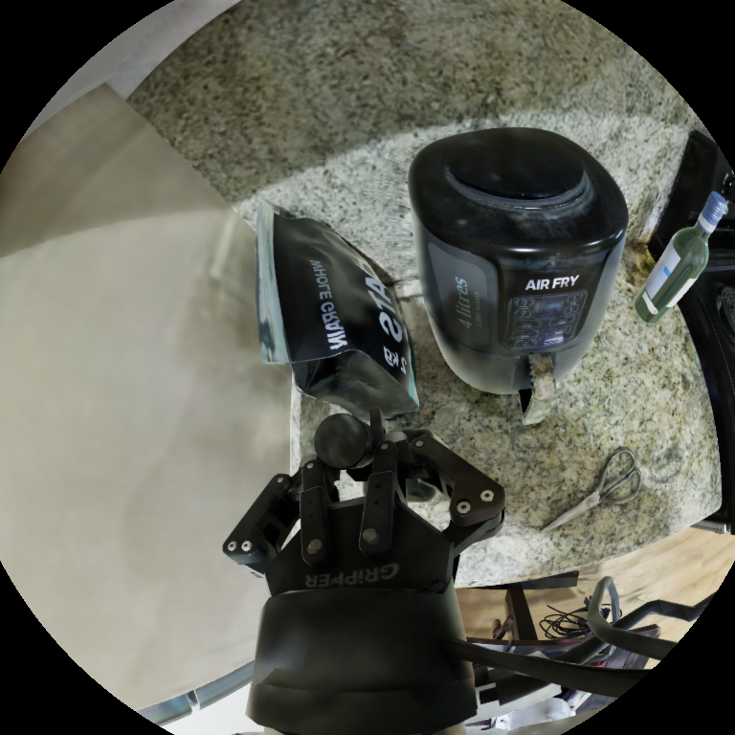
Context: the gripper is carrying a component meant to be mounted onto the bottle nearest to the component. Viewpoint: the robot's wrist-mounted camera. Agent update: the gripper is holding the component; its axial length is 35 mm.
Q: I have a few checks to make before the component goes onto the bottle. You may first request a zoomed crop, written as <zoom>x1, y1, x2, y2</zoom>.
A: <zoom>290, 390, 410, 510</zoom>
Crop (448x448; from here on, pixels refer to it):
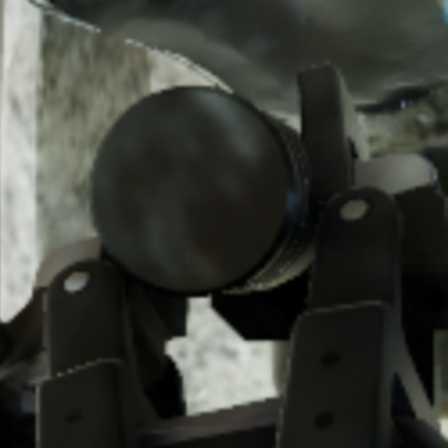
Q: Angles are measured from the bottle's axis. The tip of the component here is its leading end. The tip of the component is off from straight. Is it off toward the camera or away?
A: away
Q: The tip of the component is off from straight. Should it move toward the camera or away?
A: toward
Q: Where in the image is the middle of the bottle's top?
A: (267, 278)
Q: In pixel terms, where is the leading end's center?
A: (246, 202)
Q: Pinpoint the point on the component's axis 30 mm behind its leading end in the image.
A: (198, 191)
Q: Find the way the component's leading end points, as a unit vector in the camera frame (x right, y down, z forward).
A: [0.19, 0.31, 0.93]
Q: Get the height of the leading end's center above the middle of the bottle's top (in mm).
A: 16 mm
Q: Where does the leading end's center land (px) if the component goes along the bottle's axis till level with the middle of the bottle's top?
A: (280, 209)
